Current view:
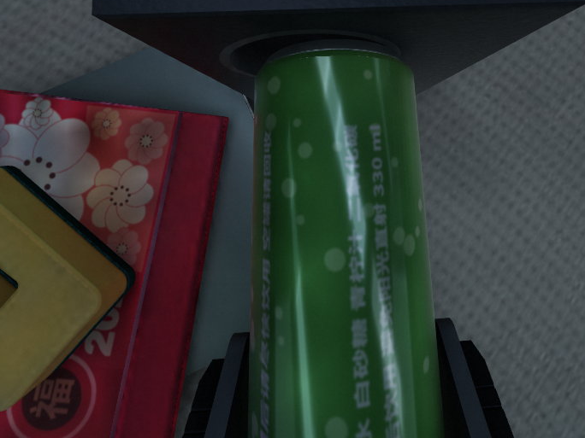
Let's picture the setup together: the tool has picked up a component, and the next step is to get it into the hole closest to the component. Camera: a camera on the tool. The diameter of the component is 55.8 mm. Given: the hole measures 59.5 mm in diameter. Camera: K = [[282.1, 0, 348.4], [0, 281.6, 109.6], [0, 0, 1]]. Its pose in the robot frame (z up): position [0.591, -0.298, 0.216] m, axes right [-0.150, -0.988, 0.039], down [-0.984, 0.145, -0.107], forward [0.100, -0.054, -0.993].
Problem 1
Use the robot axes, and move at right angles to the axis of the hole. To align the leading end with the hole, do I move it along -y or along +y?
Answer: +y
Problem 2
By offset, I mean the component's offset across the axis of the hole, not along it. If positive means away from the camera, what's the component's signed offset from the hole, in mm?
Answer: -3.6 mm
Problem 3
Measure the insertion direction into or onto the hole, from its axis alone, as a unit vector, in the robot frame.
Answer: [1.00, -0.09, 0.00]
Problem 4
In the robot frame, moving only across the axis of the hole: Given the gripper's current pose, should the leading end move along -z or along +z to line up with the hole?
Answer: -z
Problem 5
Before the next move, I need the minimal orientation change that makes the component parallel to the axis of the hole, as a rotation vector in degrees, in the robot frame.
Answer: [0, -4, 1]
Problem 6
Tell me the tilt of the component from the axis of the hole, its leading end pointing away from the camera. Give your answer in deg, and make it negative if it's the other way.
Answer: 4
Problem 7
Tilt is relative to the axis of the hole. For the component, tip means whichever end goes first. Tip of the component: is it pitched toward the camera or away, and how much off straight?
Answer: Away, 4°
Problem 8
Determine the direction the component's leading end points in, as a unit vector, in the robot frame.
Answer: [0.99, -0.11, -0.08]
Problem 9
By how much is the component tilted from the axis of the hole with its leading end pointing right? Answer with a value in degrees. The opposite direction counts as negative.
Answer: 1
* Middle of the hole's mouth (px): (313, 63)
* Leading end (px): (334, 65)
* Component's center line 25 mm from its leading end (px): (337, 133)
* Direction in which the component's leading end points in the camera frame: [-0.04, -0.98, 0.18]
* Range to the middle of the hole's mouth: 11.0 cm
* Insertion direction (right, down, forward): [-0.06, -0.99, 0.10]
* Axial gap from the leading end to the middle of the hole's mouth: 2.3 mm
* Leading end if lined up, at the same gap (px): (314, 69)
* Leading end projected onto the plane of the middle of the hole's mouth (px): (334, 59)
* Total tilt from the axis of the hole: 5°
